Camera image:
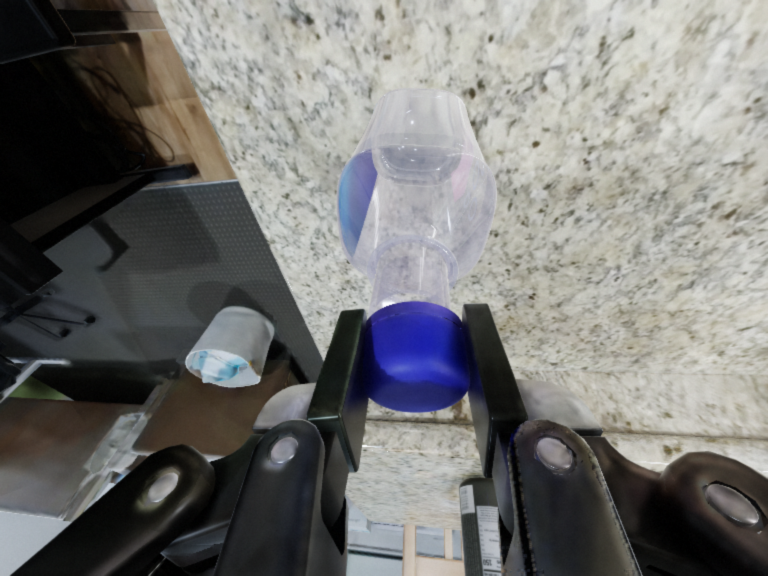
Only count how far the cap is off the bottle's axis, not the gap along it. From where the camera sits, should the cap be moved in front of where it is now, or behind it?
in front
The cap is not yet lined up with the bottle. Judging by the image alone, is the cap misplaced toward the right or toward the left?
Toward the right
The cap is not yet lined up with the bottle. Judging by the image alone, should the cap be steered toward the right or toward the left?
Toward the left
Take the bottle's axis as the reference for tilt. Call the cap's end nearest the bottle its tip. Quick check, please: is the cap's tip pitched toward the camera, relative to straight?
Yes
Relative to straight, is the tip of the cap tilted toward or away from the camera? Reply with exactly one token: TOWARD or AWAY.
TOWARD
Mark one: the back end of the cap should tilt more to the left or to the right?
left
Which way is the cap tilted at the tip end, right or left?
Left
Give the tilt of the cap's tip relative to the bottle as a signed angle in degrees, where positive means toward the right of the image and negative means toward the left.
-4°
